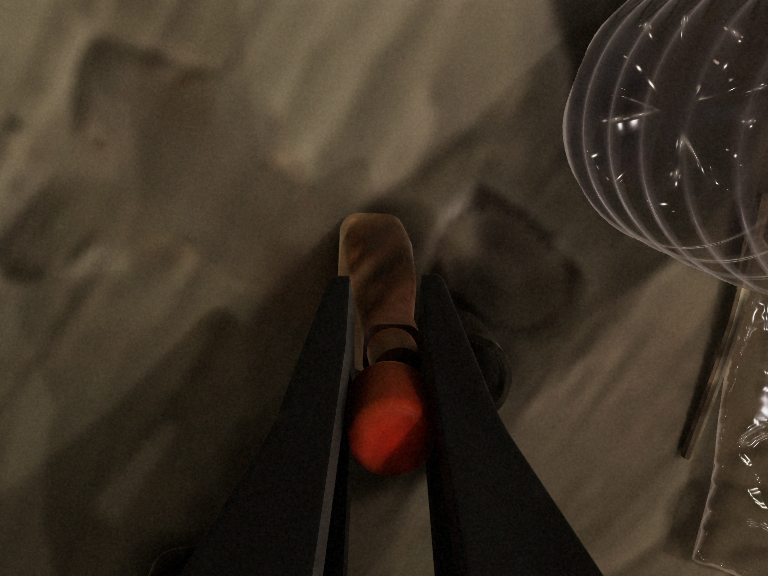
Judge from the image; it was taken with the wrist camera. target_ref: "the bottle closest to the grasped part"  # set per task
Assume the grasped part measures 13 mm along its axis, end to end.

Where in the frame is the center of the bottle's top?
[398, 372]

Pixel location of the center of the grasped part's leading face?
[388, 396]

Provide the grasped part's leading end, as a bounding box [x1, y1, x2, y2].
[347, 357, 430, 433]

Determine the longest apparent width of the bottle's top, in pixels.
54

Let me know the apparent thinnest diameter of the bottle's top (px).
49

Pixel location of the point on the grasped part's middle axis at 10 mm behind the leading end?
[391, 428]

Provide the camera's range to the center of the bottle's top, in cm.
11.9 cm

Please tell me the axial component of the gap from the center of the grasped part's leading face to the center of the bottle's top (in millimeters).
13.0

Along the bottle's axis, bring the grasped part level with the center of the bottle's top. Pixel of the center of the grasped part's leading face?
[379, 361]

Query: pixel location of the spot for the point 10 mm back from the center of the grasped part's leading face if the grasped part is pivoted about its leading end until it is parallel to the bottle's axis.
[397, 428]

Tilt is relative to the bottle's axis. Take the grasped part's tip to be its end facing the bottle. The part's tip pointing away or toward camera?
away

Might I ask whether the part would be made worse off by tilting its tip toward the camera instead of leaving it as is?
No

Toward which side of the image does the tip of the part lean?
Right

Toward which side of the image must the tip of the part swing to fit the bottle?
Left

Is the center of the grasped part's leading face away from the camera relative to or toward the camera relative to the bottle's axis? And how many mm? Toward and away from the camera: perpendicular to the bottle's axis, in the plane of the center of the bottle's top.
3.0 mm toward

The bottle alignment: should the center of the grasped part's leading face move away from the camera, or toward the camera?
away
